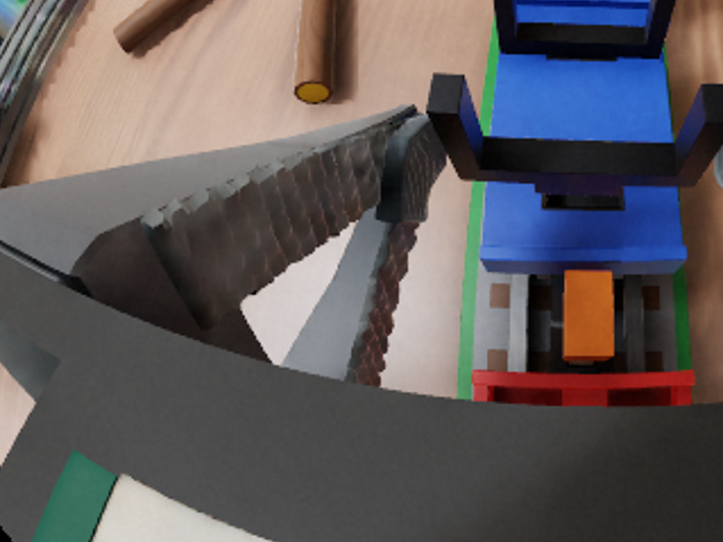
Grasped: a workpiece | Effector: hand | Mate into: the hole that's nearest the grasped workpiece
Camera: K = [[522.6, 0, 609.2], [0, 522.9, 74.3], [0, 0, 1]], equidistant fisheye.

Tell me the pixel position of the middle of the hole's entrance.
[582, 191]
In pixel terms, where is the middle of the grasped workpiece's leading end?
[577, 182]
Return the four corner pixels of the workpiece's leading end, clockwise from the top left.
[538, 167], [616, 169], [616, 197], [536, 195]
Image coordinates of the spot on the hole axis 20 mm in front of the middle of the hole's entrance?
[586, 162]
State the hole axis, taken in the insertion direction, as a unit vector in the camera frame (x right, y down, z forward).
[-0.09, 0.56, 0.82]
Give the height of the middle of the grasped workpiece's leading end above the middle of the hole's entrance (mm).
22.2
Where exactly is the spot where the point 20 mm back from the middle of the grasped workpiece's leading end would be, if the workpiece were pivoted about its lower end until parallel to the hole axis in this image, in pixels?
[580, 146]
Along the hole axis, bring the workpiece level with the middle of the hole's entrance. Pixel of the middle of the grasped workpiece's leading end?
[574, 212]
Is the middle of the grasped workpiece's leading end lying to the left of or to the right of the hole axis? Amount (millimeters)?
1.7 mm left
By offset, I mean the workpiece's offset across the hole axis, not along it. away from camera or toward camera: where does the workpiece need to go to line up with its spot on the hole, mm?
away from camera, 6.8 mm
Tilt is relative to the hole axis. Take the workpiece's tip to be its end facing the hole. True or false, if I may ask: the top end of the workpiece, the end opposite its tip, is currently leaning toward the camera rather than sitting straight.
True
